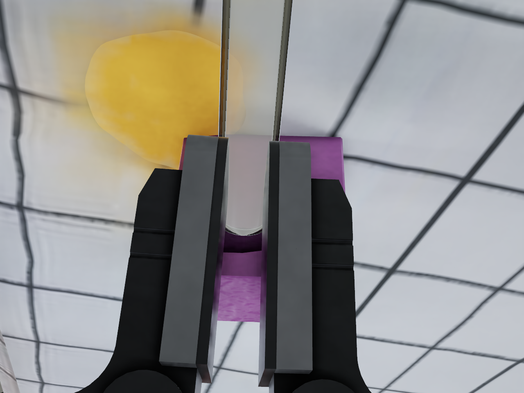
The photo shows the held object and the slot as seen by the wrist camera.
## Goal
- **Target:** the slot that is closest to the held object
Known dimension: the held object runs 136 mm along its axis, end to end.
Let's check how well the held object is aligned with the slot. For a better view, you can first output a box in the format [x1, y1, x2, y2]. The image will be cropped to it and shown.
[130, 110, 320, 300]
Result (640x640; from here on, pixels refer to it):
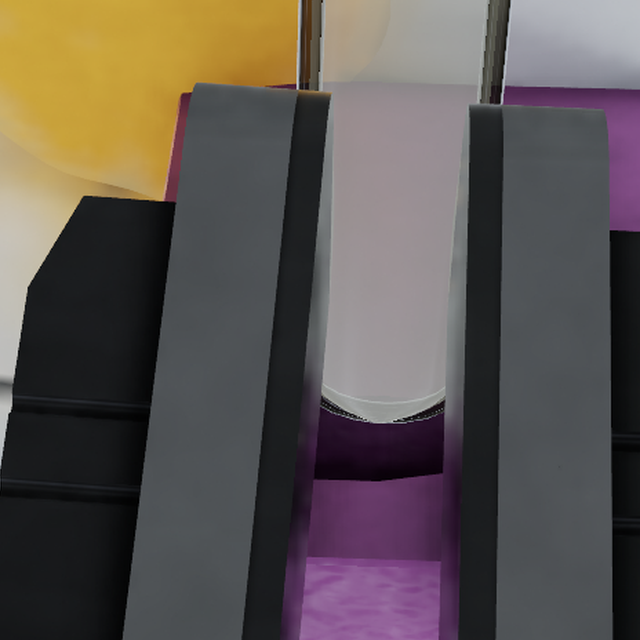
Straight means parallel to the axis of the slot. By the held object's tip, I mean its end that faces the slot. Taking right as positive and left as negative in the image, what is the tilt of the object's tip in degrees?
-3.8°
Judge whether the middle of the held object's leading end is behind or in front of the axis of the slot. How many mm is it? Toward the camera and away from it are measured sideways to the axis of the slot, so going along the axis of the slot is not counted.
0.6 mm in front
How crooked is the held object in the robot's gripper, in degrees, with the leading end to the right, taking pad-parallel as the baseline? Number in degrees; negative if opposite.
-0.4
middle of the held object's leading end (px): (378, 420)
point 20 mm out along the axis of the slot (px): (333, 234)
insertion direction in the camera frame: [0.00, 0.62, 0.79]
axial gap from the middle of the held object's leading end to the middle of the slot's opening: 2.5 mm
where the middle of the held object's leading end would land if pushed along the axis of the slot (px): (380, 442)
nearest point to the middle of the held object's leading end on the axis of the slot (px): (346, 414)
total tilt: 3.8 deg
